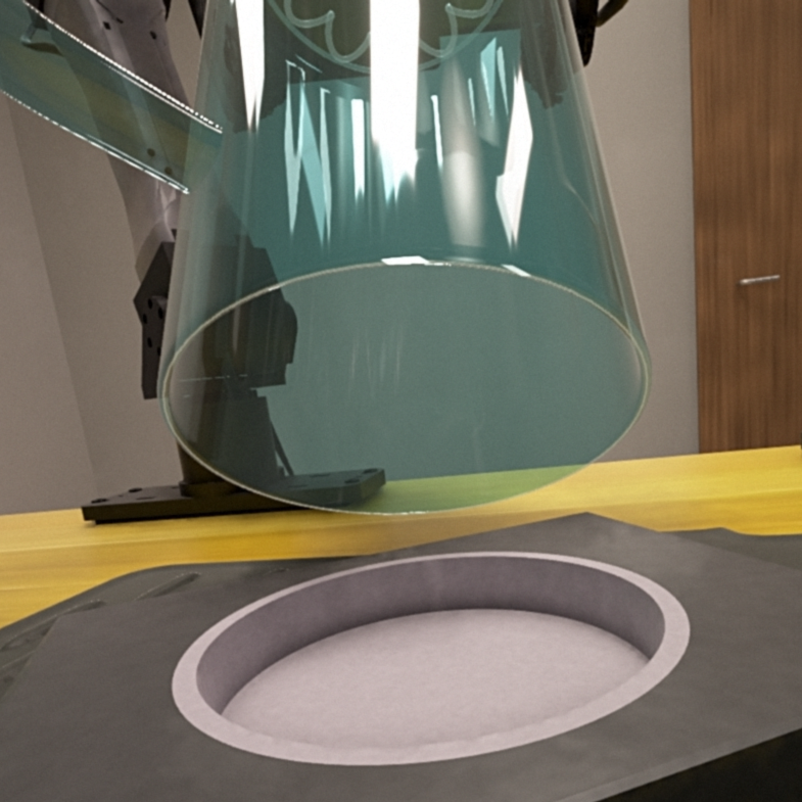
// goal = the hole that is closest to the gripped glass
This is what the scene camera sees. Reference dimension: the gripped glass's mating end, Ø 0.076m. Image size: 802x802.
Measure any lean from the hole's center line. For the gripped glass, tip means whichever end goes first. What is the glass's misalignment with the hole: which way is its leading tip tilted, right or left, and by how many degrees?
Left, 4 degrees

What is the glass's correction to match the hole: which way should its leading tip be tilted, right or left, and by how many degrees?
Right, 4 degrees

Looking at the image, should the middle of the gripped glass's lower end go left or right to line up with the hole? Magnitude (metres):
0.0007 m left

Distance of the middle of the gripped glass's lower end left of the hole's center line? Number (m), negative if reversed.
-0.0007

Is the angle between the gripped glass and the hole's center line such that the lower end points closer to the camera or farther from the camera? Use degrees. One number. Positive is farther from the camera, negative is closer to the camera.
-33

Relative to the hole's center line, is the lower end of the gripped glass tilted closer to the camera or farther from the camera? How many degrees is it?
33° closer

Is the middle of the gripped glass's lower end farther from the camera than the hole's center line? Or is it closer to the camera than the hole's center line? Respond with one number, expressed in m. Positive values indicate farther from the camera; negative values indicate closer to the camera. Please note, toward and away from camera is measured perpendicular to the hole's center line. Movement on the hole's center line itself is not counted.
0.0007

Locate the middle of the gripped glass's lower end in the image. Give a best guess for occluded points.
(410, 430)

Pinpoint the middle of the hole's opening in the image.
(428, 620)

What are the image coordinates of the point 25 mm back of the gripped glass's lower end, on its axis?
(403, 305)

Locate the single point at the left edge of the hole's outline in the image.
(206, 648)

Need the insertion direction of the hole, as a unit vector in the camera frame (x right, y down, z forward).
[0.11, 0.97, 0.22]

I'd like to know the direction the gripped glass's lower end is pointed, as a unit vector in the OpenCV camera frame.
[0.06, 0.93, -0.35]

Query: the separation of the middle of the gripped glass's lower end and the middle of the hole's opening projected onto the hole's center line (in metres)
0.0327

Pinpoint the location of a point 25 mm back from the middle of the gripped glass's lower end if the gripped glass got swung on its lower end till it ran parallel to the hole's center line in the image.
(390, 268)

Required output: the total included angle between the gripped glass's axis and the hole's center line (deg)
33
